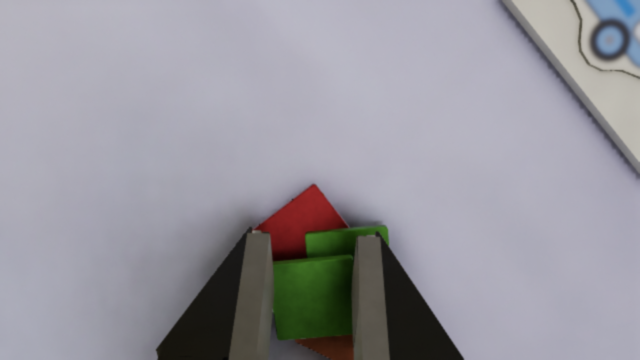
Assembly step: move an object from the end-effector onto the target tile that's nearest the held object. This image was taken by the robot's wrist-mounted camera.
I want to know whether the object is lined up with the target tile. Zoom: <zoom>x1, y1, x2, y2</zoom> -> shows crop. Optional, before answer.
<zoom>220, 100, 480, 360</zoom>
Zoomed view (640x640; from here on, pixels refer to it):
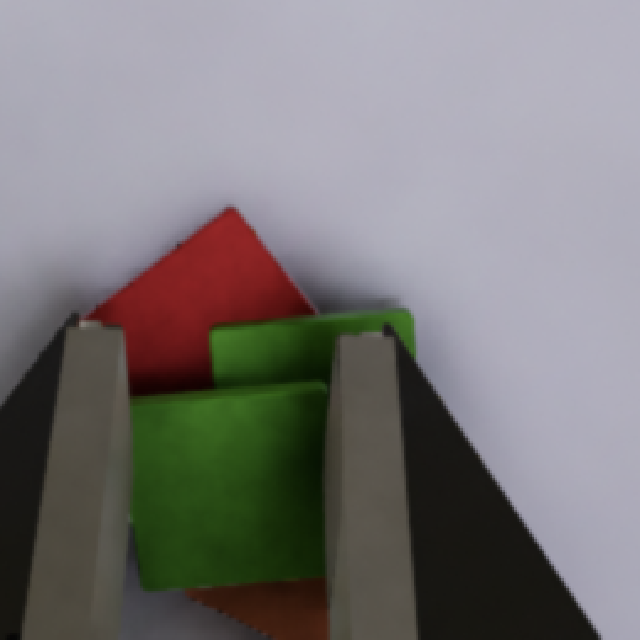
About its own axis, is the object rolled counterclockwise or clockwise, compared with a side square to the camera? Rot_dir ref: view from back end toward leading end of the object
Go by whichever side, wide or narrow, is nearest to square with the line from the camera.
counterclockwise
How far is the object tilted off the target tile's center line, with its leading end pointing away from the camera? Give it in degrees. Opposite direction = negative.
-6
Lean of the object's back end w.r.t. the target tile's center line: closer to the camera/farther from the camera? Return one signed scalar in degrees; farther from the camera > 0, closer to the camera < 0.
6
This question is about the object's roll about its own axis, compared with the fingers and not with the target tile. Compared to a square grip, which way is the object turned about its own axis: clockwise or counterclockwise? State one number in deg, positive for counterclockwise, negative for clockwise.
7
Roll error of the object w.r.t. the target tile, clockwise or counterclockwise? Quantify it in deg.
counterclockwise, 1°
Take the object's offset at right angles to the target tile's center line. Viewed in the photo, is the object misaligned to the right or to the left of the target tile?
Left
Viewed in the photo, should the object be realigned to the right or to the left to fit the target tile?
Right
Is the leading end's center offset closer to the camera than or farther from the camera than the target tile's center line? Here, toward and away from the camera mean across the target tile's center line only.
farther
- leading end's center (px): (232, 482)
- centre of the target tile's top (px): (318, 419)
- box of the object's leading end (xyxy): [117, 378, 343, 580]
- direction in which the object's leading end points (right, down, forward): [0.01, -0.27, 0.96]
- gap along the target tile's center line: 2.6 mm
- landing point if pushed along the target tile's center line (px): (232, 474)
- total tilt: 6°
